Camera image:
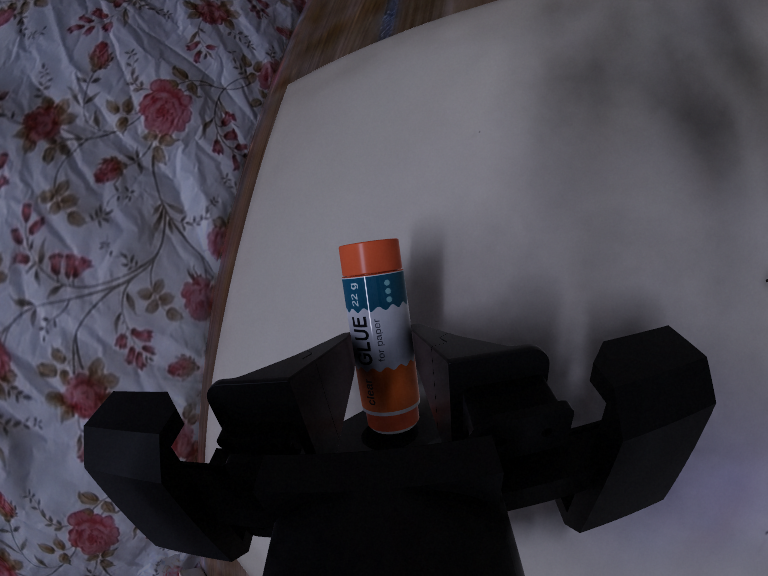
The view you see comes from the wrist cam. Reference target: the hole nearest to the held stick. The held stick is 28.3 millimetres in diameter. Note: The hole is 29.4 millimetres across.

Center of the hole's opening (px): (389, 433)
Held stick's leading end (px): (394, 423)
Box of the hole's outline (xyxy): [361, 417, 418, 450]
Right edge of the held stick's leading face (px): (417, 419)
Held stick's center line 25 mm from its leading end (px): (387, 377)
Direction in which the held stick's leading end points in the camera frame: [0.14, 0.99, 0.09]
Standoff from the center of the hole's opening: 0.0060 m
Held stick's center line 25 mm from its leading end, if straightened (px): (386, 379)
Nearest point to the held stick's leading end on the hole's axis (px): (388, 423)
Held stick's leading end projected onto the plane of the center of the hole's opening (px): (395, 433)
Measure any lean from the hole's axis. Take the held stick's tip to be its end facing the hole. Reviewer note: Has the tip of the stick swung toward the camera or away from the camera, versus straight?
The tip has swung 5.7° toward the camera.
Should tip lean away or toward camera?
away
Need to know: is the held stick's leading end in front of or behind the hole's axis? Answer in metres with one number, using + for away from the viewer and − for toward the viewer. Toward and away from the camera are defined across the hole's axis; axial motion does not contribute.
-0.0009
